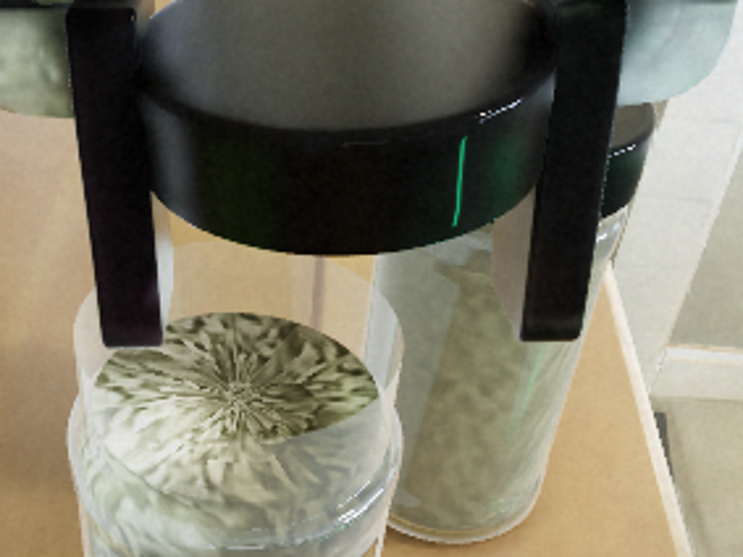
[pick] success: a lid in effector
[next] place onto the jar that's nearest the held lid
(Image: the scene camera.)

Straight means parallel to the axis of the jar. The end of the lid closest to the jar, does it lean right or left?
It leans right.

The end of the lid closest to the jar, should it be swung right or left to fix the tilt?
It should be swung left.

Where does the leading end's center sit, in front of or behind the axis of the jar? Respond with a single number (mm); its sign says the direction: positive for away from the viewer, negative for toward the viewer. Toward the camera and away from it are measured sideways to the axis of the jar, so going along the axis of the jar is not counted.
6.2

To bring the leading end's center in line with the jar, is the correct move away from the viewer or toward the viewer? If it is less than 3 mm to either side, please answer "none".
Toward

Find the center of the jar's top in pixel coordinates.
(238, 398)

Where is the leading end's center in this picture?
(342, 148)

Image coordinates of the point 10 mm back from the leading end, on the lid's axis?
(341, 59)

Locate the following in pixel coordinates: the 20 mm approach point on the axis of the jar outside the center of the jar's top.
(242, 265)

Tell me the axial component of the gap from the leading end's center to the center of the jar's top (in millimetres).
32.2

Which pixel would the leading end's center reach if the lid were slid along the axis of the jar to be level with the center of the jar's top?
(319, 373)
